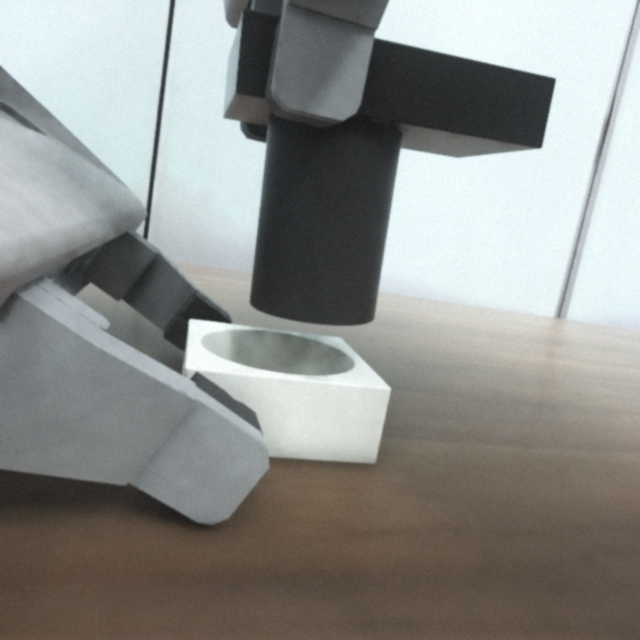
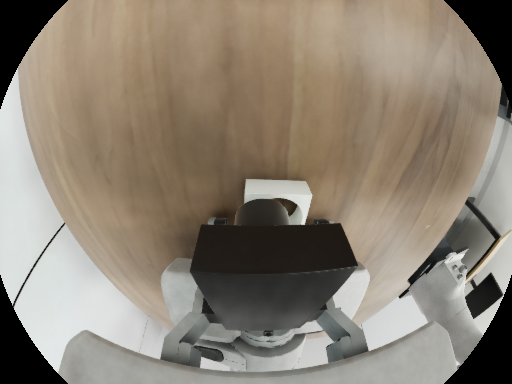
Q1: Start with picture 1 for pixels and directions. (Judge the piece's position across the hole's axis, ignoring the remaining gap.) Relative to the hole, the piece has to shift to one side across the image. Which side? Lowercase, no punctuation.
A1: left
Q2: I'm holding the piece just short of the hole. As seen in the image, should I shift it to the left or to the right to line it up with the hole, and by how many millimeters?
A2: To the left, 7.2 mm
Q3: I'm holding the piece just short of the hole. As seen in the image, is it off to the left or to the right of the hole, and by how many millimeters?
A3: To the right, 7.2 mm
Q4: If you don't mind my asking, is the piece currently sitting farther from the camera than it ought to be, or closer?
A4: farther
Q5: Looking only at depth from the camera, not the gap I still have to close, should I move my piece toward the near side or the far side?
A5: Toward the near side.
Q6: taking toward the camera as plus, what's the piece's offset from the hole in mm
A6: -13.4 mm
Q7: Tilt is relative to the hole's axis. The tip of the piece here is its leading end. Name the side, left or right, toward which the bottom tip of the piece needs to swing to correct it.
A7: left
